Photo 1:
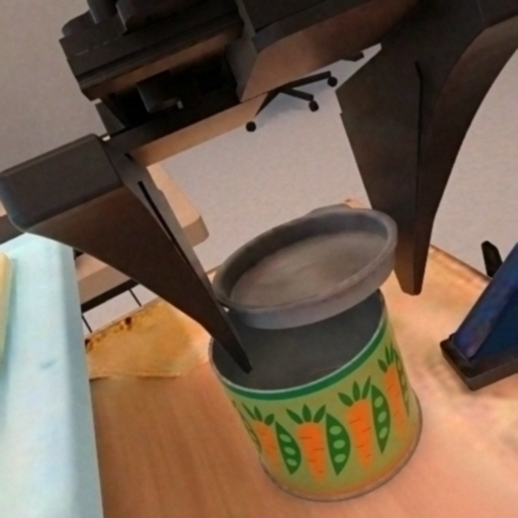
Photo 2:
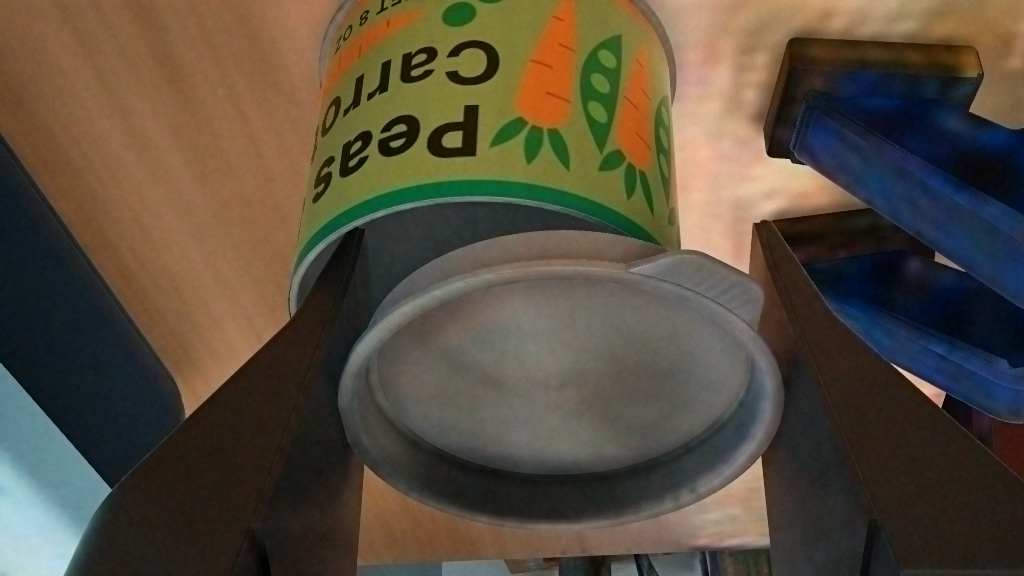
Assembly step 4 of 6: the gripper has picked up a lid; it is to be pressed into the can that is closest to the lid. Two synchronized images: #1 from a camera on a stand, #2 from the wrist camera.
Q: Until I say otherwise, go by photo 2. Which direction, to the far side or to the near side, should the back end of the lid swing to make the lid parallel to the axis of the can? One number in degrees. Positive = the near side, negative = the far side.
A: -6
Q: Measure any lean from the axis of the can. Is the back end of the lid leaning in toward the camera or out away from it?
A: toward
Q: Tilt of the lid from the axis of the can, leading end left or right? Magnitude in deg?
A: 1° left
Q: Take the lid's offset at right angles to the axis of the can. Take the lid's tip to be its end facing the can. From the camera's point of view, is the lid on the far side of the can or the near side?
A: The near side
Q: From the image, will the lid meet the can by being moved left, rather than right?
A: Yes
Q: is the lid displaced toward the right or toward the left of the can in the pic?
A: toward the right
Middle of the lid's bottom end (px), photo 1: (310, 277)
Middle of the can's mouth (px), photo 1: (293, 322)
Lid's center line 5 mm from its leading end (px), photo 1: (305, 264)
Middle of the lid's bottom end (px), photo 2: (558, 365)
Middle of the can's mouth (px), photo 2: (486, 323)
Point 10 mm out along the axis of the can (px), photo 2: (484, 376)
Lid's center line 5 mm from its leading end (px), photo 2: (559, 391)
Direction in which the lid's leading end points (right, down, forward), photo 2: [0.01, -0.75, 0.66]
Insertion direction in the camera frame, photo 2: [0.02, -0.81, 0.58]
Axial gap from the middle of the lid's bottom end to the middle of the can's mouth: 11.0 mm
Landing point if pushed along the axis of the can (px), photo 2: (559, 305)
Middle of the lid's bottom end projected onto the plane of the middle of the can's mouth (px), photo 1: (319, 301)
